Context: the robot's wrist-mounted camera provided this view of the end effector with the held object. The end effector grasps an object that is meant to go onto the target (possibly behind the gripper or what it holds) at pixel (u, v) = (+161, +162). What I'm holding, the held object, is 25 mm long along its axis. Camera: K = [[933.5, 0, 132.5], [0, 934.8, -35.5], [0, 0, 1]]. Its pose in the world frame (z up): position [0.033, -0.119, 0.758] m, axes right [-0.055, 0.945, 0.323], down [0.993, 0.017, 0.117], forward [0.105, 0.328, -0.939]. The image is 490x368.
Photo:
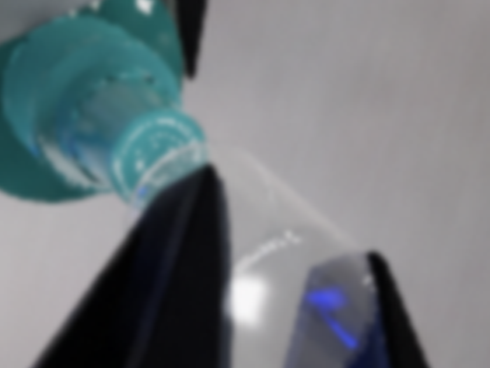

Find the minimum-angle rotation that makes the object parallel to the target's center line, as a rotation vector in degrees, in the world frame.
[-1, -1, 0]

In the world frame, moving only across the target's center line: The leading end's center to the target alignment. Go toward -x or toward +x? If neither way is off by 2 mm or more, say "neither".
-x

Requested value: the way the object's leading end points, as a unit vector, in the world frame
[-0.01, 0.02, -1.00]

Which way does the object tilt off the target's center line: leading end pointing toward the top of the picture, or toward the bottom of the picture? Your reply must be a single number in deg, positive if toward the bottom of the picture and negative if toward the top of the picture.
-1

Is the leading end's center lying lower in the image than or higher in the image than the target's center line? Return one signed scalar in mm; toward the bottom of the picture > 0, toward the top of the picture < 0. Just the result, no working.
4.2

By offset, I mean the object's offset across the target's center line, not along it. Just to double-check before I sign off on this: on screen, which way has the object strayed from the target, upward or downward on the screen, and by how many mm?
Downward, 4.2 mm

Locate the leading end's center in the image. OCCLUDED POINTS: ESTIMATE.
(201,220)

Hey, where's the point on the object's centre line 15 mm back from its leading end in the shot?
(251,273)

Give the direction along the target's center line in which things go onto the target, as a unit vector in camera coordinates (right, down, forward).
[-0.32, -0.12, 0.94]

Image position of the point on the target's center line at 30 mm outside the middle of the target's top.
(261,251)

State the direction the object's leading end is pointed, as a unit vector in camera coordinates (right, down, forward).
[-0.30, -0.13, 0.94]

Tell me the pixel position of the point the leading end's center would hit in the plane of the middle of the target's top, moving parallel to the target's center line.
(169,190)

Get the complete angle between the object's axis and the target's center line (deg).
1
